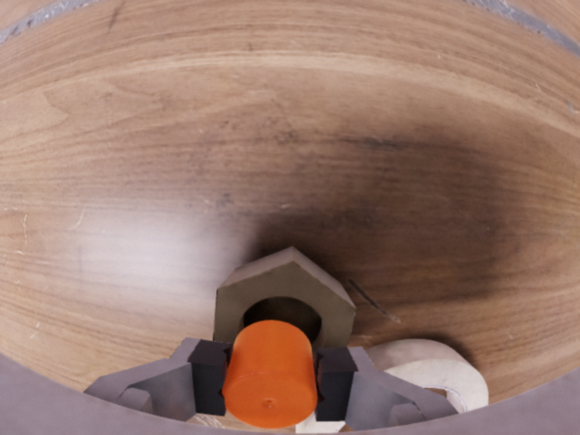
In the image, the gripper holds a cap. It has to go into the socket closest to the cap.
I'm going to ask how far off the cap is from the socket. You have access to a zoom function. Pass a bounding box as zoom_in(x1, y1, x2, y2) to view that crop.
zoom_in(170, 240, 350, 420)
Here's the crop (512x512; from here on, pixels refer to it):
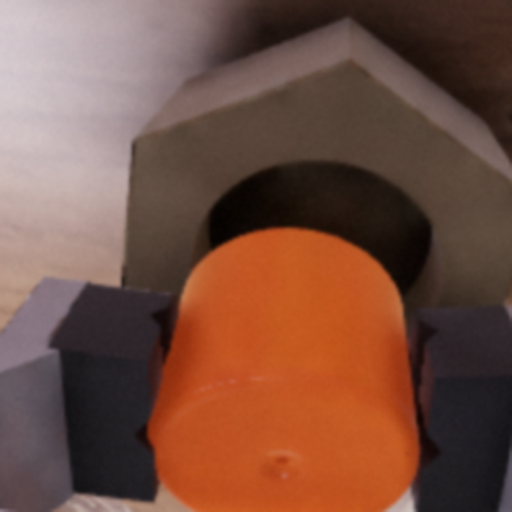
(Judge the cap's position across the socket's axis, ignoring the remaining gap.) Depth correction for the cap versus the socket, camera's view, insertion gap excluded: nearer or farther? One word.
nearer
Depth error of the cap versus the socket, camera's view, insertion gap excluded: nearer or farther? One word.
farther
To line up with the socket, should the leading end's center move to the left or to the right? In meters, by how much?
Right, 0.003 m
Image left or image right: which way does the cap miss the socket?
Image left
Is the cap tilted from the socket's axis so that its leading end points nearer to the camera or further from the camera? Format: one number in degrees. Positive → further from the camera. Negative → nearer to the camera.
-8
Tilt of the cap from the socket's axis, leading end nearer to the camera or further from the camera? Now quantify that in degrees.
Nearer, 8°
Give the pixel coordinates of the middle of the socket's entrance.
x=316, y=278
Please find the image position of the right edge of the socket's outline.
x=442, y=288
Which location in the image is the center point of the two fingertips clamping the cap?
x=293, y=350
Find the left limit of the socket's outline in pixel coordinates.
x=190, y=262
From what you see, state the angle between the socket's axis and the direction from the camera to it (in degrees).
27°
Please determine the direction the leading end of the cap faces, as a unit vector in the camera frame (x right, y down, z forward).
[-0.01, -0.19, 0.98]
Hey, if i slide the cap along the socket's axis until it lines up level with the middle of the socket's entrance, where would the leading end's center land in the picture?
x=295, y=290
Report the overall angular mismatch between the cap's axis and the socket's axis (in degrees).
9°
